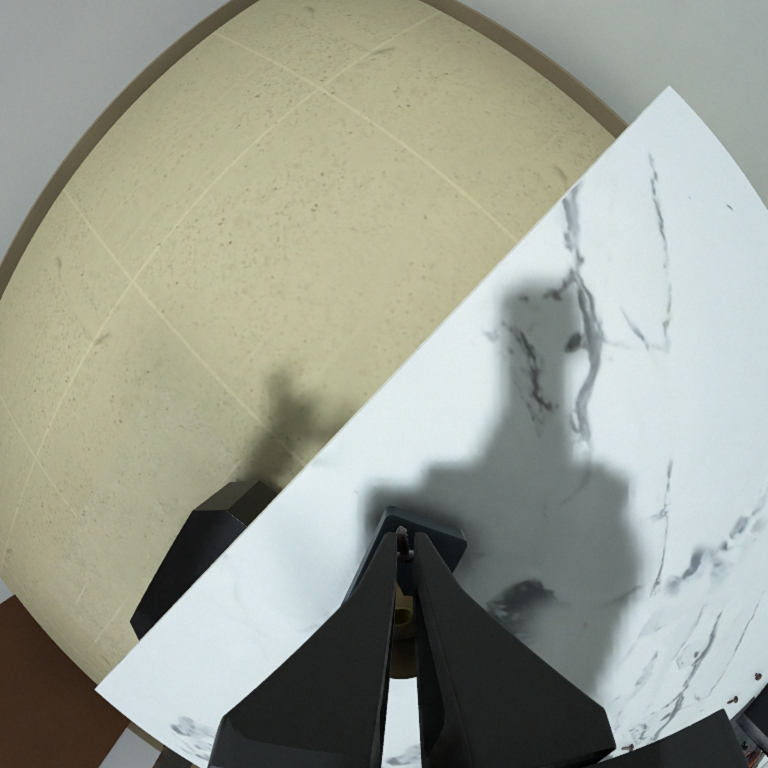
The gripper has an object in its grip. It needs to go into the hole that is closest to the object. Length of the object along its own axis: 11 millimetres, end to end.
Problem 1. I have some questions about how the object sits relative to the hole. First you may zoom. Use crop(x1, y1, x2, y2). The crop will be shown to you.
crop(320, 490, 490, 660)
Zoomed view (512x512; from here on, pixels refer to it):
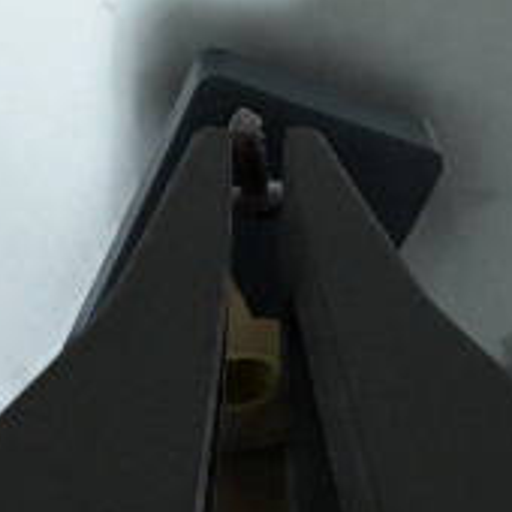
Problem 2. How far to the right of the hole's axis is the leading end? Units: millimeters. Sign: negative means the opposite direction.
4.4
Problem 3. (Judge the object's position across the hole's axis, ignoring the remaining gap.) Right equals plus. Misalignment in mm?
4.4 mm
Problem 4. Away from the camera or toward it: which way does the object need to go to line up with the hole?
toward
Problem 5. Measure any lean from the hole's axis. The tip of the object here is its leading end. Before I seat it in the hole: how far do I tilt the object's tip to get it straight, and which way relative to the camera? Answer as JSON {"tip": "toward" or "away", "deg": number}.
{"tip": "away", "deg": 6}
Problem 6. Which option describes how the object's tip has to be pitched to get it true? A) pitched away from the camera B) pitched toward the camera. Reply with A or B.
A
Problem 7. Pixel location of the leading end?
(258, 214)
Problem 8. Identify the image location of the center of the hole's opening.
(236, 380)
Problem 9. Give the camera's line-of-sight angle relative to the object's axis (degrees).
65 degrees
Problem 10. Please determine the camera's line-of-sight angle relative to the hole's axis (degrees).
52 degrees
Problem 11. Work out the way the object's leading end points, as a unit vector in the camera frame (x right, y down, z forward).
[0.14, 0.99, -0.04]
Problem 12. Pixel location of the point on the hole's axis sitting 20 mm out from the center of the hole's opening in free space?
(211, 218)
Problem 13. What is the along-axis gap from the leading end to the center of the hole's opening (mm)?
17.3 mm
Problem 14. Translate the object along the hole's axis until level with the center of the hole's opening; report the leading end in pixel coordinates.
(276, 351)
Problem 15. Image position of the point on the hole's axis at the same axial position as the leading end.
(215, 242)
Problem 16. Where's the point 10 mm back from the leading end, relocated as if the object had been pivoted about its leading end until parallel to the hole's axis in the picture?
(246, 125)
